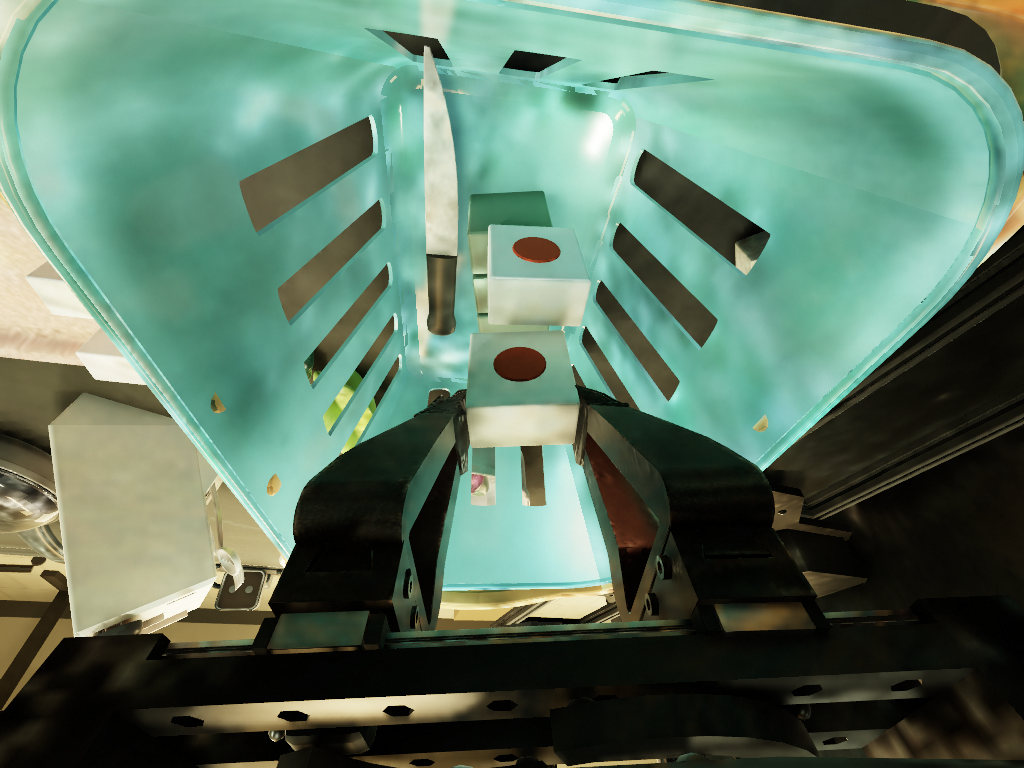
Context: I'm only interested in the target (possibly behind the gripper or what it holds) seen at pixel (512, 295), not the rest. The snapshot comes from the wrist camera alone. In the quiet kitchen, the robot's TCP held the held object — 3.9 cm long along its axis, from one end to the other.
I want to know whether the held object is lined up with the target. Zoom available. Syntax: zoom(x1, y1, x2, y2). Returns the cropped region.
zoom(390, 230, 630, 470)
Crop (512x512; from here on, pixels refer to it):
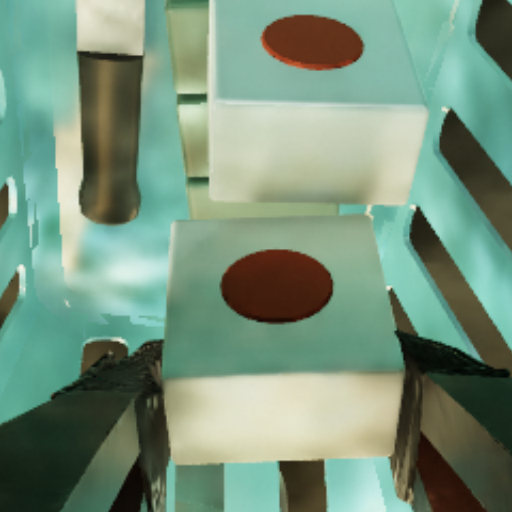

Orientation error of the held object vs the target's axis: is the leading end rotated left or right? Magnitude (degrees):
0°

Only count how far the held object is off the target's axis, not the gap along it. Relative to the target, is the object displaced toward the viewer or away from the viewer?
Toward the viewer

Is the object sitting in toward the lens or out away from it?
in

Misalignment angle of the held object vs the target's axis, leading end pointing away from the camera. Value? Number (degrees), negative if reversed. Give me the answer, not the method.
+4

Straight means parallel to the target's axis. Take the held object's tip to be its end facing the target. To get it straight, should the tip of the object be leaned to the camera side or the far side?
Lean it 4° to the camera side.

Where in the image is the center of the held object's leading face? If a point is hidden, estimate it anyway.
[271, 259]

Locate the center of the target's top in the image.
[262, 139]

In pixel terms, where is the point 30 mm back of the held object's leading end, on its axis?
[280, 377]

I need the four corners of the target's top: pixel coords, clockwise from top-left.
[175, 103], [346, 94], [342, 171], [184, 180]

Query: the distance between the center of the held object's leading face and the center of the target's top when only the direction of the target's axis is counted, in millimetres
40.8 mm

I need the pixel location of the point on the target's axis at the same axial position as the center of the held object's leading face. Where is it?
[273, 267]

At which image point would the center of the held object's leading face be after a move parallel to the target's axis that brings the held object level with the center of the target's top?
[260, 131]
